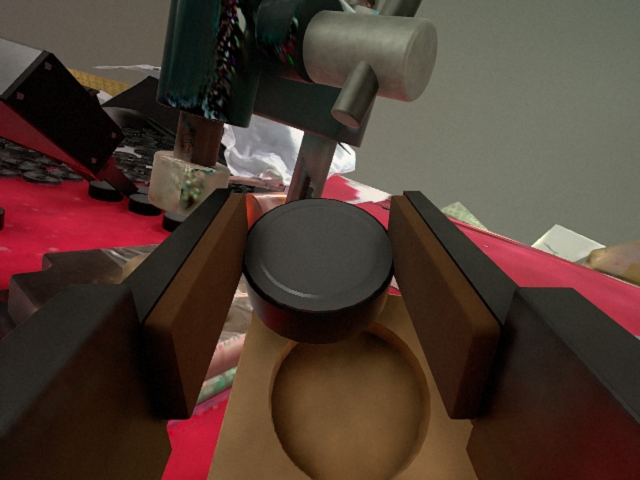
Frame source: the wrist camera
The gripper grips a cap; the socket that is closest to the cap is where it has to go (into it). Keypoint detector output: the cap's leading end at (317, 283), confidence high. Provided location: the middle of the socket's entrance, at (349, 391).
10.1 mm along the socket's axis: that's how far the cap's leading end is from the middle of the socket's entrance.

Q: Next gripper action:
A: Swing the cap's rear end 2° right and 8° to the near side, pivoting on its leading end. Move the cap 13 mm right and 21 mm to the near side. Then slide it straight in.
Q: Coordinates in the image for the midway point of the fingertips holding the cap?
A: (318, 224)
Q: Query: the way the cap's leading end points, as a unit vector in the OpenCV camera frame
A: [-0.02, 0.68, 0.74]
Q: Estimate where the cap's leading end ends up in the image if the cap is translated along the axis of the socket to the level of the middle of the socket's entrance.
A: (316, 300)
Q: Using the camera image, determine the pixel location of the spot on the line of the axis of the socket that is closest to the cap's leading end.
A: (354, 381)
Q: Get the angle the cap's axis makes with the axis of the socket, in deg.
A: 8
